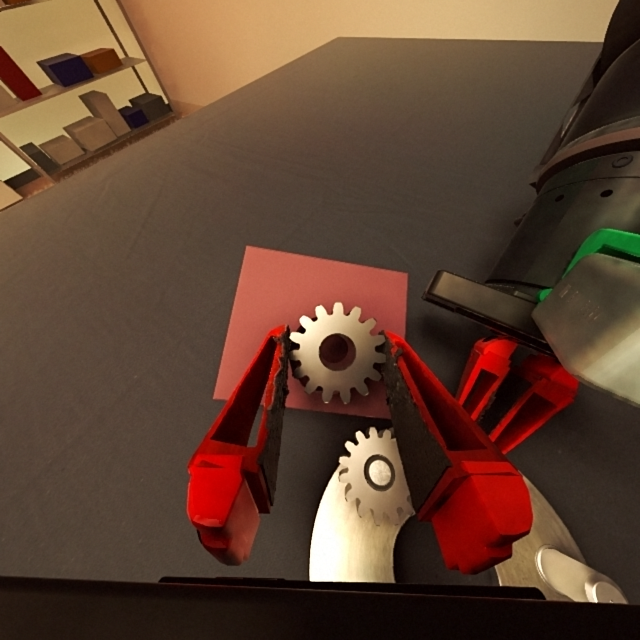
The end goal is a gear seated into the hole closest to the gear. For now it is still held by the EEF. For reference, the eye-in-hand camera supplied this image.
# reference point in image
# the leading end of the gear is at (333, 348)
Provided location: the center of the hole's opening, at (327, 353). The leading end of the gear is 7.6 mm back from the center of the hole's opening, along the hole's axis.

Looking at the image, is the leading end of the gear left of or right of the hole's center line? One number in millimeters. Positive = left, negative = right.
-2
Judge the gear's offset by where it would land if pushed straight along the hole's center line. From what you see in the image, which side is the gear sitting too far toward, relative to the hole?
The right
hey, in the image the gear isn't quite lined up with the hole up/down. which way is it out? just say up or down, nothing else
up
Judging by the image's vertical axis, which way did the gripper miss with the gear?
Up
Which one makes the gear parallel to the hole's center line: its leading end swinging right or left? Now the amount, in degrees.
7° left
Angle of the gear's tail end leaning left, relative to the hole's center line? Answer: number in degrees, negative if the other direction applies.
7
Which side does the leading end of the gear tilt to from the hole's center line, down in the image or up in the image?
Up
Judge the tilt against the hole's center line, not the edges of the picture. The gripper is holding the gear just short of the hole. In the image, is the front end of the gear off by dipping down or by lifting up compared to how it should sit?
up
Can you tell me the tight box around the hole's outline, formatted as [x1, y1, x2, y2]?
[288, 315, 365, 394]
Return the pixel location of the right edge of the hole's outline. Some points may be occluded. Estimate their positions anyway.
(365, 353)
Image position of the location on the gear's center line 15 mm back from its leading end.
(335, 350)
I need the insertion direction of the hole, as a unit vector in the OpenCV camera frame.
[-0.11, 0.20, 0.97]
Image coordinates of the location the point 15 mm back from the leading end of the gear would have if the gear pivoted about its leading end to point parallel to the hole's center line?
(339, 346)
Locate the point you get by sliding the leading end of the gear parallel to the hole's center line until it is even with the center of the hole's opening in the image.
(331, 349)
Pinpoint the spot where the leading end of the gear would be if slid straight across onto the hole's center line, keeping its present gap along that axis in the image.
(329, 353)
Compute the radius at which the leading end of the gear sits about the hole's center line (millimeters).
3
